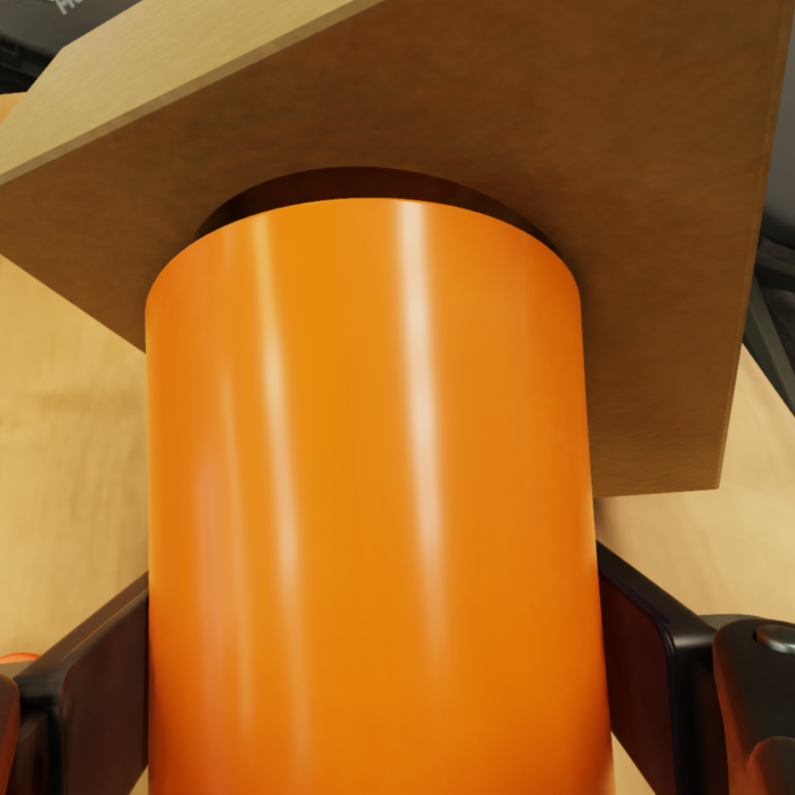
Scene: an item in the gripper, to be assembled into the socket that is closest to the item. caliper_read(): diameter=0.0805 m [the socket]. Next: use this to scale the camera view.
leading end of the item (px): [370, 344]
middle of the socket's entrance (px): [381, 332]
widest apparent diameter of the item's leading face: 432 px
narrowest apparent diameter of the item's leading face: 221 px
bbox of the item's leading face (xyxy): [146, 195, 577, 416]
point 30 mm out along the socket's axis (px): [365, 465]
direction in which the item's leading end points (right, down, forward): [-0.07, -0.91, 0.42]
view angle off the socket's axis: 54 degrees
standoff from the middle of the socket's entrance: 7.7 mm
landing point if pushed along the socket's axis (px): [374, 313]

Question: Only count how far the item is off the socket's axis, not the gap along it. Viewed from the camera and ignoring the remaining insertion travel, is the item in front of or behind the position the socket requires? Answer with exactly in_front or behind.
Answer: in_front

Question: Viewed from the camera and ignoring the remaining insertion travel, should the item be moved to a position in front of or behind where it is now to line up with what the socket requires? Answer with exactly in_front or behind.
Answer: behind

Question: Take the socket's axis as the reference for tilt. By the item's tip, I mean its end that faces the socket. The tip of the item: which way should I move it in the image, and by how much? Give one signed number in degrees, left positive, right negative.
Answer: -8°

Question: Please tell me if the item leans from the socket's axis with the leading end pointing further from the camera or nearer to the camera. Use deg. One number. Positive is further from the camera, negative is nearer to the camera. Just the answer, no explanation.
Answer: -6

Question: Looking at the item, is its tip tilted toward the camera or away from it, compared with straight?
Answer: toward

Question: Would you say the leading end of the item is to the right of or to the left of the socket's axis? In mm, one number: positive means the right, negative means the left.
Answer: -1.8
